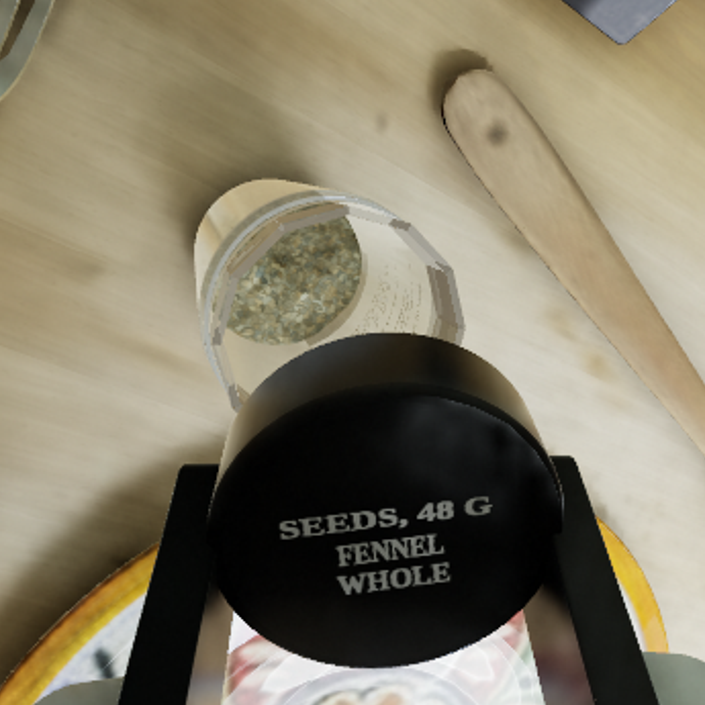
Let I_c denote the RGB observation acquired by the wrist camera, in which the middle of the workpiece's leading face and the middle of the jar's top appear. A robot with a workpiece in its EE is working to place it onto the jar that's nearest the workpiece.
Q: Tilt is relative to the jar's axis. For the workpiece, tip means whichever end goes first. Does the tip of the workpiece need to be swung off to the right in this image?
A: No.

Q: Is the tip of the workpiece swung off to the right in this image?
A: Yes.

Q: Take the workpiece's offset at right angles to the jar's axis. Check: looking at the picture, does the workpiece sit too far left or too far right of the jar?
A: Too far right

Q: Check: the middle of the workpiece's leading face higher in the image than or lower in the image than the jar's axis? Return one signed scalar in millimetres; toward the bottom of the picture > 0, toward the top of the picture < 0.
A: 19

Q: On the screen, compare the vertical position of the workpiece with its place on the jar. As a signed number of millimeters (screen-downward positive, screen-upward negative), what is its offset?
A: +19 mm

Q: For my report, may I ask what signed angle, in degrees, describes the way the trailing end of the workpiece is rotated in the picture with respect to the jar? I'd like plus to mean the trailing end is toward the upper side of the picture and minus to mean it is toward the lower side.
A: -11.4°
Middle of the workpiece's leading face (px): x=383, y=473
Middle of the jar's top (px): x=347, y=335
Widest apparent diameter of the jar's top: 257 px
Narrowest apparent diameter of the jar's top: 237 px
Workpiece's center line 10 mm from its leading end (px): x=387, y=523
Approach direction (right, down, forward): [-0.32, -0.15, 0.94]
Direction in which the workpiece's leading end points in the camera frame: [-0.09, -0.34, 0.93]
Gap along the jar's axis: 11 mm
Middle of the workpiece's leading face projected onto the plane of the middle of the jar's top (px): x=363, y=442
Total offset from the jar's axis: 19 mm
